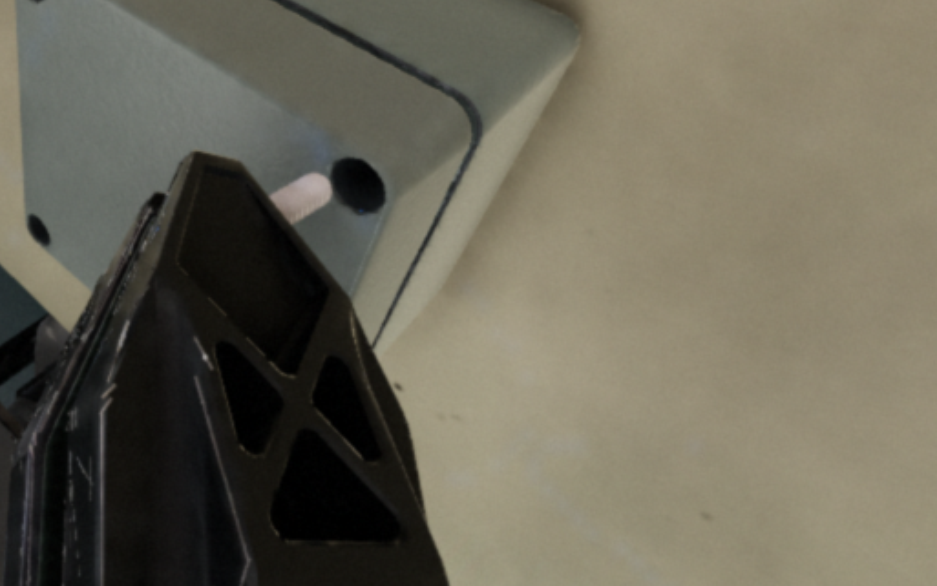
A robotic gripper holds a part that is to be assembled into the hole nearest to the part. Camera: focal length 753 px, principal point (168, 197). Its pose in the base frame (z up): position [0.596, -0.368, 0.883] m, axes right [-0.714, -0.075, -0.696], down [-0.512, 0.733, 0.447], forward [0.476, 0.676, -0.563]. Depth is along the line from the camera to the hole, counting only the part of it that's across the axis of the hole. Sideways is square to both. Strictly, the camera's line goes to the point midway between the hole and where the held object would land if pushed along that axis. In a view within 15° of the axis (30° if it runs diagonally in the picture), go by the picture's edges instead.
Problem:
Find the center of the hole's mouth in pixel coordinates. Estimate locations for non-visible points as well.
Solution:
(356, 186)

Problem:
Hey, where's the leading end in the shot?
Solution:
(321, 186)

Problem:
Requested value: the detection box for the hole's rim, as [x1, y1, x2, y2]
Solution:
[329, 158, 384, 214]

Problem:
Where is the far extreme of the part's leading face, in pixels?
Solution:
(311, 194)

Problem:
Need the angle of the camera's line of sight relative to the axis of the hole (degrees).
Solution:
44 degrees

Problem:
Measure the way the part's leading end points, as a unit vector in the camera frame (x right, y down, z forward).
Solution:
[0.74, -0.38, 0.55]

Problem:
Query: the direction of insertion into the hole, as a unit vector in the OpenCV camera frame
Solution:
[0.70, -0.45, 0.56]

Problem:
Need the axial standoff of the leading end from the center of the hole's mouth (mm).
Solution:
9.2 mm

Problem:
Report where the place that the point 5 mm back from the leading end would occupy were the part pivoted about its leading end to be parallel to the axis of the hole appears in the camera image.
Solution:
(295, 205)

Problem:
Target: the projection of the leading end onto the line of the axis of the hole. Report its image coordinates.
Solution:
(314, 219)

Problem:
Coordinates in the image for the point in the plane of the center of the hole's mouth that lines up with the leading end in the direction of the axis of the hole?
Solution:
(363, 154)

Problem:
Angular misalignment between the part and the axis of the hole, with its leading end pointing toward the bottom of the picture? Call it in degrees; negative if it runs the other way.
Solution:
+5

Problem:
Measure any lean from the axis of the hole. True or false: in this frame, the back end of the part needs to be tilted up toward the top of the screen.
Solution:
False

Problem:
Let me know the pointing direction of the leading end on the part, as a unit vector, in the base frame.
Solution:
[-0.07, 0.04, -1.00]

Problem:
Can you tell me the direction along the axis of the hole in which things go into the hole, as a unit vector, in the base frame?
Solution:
[0.00, 0.00, -1.00]

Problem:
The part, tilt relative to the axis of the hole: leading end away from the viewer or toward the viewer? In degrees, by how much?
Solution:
0 degrees

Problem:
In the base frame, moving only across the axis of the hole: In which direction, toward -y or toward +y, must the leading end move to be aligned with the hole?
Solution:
+y

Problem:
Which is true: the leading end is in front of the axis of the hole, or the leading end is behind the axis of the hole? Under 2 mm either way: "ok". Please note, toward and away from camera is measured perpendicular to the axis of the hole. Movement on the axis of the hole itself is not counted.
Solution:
in front

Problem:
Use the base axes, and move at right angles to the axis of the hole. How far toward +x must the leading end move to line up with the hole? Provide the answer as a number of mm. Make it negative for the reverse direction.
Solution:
-0.4

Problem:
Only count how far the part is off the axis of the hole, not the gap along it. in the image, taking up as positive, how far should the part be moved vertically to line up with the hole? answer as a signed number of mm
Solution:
-2.7 mm

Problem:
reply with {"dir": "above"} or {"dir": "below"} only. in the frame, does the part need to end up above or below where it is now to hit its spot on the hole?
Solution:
{"dir": "below"}

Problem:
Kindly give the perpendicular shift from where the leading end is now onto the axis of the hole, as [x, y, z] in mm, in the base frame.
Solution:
[-0.4, 5.2, 0.0]

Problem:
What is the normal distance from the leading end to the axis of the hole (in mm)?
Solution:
5.2 mm

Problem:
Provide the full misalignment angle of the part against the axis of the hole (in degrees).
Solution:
5 degrees
